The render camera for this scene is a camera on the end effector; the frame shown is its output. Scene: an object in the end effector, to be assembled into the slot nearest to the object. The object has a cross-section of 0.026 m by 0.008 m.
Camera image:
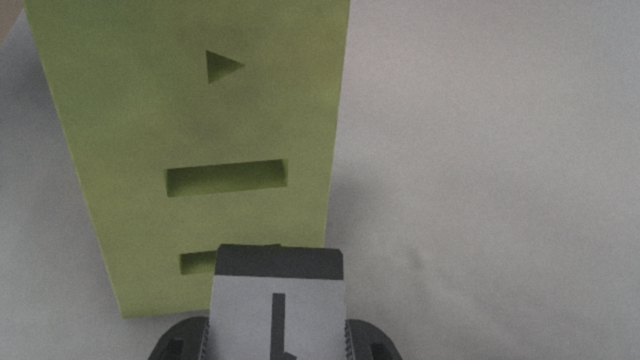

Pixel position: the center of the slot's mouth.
[227, 178]

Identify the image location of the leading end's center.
[279, 255]

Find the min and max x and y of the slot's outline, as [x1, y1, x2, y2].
[162, 158, 288, 197]

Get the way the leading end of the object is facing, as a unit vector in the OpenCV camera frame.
[-0.02, -0.69, 0.72]

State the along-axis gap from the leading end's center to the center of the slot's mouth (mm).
23

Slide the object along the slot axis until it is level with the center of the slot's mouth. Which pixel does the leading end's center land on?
[266, 174]

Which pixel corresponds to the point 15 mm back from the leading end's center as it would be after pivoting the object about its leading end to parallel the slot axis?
[289, 318]

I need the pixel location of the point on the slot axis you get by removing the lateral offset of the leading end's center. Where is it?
[236, 261]

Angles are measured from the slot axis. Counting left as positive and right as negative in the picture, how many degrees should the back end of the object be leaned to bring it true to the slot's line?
-9°

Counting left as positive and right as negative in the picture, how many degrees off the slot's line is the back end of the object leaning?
9°

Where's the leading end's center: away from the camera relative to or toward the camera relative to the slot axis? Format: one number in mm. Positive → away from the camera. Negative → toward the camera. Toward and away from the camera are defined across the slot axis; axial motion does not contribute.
0

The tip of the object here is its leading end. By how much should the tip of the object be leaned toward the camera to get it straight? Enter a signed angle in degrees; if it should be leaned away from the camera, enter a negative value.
7°

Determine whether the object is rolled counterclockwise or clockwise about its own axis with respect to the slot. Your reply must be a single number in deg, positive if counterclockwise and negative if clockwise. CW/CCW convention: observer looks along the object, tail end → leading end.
-2

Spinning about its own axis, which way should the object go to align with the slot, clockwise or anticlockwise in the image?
It should go anticlockwise.
